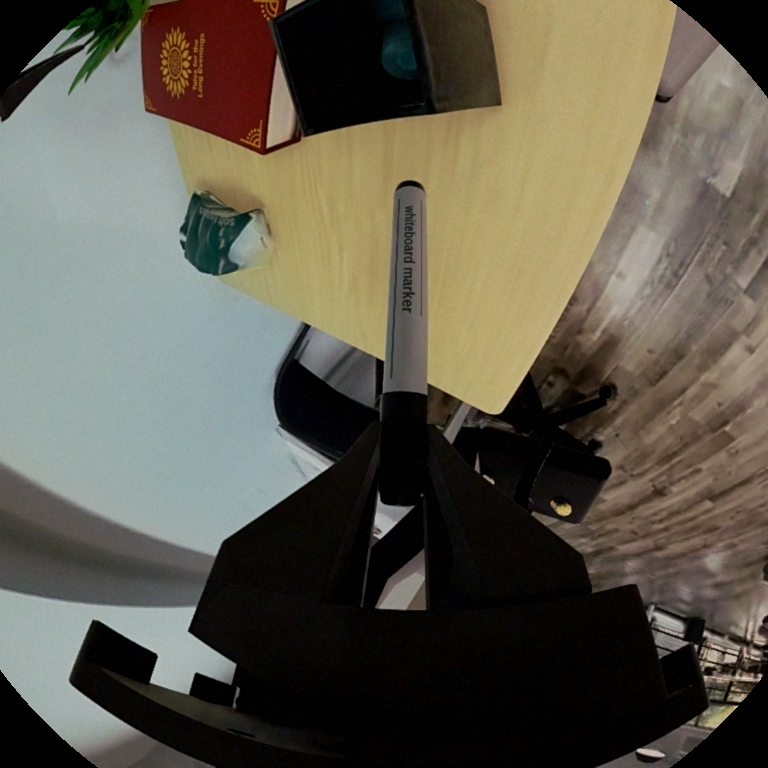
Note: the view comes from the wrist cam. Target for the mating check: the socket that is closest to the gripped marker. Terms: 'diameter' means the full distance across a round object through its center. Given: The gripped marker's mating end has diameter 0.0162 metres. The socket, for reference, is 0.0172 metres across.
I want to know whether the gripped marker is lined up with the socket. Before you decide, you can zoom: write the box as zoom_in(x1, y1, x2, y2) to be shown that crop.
zoom_in(200, 0, 600, 400)
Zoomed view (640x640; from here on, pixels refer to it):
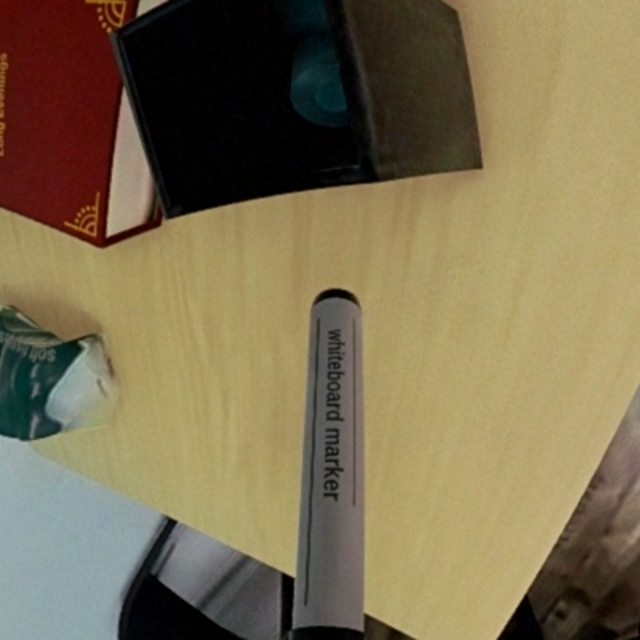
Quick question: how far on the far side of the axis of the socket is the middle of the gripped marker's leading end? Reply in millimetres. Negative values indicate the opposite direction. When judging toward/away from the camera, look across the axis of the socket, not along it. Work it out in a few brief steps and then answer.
Leading end at [336, 302], socket at [335, 97]
Gap along the axis ≈ 121.7 mm
Pushed straight in, it lands at [335, 91]
Its miss has a component of 6.1 px nearer to the camera
Scale that way ≈ 1.67 px/mm
Offset = 6.1 / 1.67 = 3.7 mm
=> -3.7
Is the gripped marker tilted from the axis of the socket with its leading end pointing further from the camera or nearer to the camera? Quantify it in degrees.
14° further
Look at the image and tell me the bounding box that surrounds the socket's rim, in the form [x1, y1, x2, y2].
[314, 82, 356, 111]
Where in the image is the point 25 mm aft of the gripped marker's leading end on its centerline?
[335, 360]
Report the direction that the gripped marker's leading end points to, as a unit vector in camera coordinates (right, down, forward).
[0.05, -0.97, 0.23]
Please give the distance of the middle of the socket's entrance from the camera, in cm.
26.3 cm
